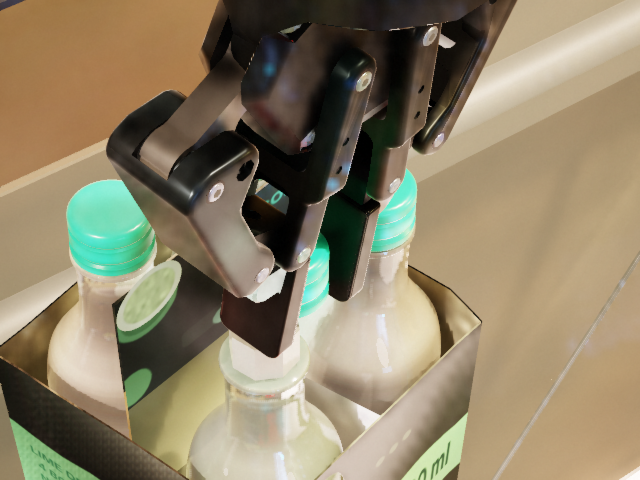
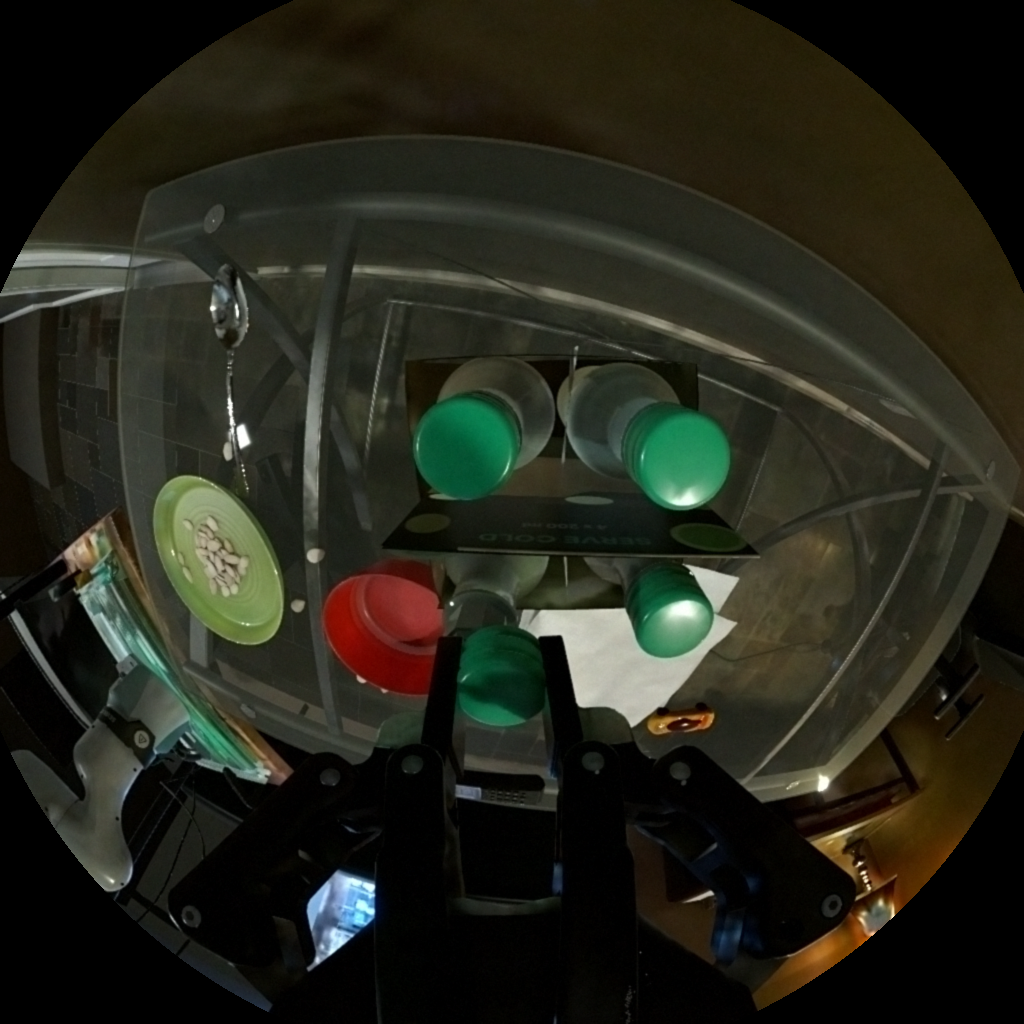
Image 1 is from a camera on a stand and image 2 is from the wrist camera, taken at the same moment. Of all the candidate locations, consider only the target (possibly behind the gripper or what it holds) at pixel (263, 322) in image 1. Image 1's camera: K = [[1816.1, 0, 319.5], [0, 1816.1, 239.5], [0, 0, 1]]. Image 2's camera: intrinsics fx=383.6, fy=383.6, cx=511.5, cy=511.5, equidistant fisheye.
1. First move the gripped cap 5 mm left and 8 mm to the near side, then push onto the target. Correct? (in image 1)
No. Tilt the gripped cap's back end 6° to the near side, pivoting on its leading end. Then make that move, and slide it straight on.
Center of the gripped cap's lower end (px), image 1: [283, 290]
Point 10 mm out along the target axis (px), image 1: [263, 298]
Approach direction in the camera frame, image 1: [-0.02, 0.69, 0.72]
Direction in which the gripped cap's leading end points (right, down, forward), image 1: [-0.02, 0.76, 0.65]
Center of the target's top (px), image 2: [472, 651]
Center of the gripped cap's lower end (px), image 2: [502, 659]
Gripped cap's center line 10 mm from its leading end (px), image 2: [502, 681]
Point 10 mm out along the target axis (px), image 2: [467, 673]
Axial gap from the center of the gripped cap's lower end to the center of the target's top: 4 mm
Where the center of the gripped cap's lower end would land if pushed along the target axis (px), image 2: [503, 649]
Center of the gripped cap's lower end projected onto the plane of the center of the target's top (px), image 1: [283, 300]

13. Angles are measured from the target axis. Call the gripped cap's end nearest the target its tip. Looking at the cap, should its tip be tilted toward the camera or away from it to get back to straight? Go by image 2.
toward

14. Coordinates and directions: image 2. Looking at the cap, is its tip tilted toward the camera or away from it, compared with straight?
away
